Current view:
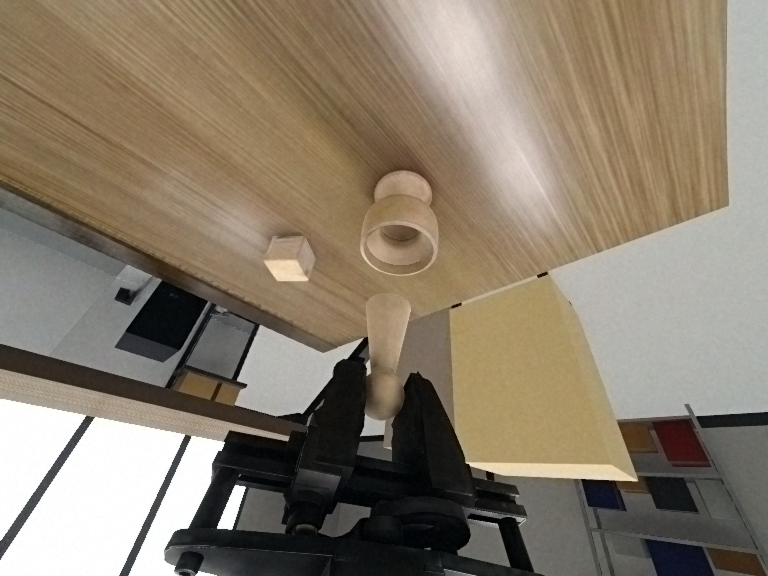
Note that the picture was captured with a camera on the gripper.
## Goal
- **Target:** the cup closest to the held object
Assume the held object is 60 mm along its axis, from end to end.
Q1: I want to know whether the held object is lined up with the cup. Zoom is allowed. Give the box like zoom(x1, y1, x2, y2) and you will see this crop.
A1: zoom(240, 100, 600, 460)
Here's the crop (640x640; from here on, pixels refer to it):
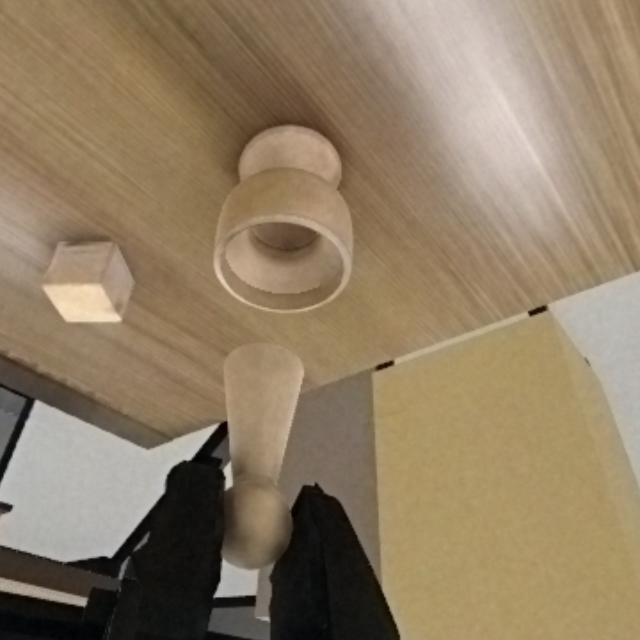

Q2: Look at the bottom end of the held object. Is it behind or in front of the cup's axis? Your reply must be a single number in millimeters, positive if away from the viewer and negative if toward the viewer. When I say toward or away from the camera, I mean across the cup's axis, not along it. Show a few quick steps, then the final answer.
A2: Leading end at (263, 369), cup at (281, 269)
Gap along the axis ≈ 36.6 mm
Pushed straight in, it lands at (272, 282)
Its miss has a component of 14.0 px away from the viewer
Scale that way ≈ 1.97 px/mm
Offset = 14.0 / 1.97 = 7.1 mm
=> 7.1

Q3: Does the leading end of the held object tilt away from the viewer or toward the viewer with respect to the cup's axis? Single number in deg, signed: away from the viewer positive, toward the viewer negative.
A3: 8

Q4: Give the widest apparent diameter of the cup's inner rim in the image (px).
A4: 123 px

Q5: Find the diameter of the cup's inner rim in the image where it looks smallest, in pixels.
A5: 87 px

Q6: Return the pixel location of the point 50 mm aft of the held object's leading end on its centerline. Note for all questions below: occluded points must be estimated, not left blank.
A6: (250, 526)

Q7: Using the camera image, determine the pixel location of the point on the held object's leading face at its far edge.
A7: (261, 394)

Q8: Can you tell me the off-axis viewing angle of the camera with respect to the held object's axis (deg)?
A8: 49°

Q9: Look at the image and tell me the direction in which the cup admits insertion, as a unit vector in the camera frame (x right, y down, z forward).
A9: [0.10, -0.80, 0.59]

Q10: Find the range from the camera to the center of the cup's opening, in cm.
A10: 17.4 cm

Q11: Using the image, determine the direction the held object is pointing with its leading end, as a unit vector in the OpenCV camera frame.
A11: [0.07, -0.71, 0.70]

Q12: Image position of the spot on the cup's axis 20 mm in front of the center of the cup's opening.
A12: (277, 314)

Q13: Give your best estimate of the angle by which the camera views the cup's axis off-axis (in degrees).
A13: 46°

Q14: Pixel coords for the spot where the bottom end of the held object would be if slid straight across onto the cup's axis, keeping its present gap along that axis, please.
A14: (273, 357)

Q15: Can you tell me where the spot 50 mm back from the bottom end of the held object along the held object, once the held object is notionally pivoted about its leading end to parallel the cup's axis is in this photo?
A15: (245, 535)
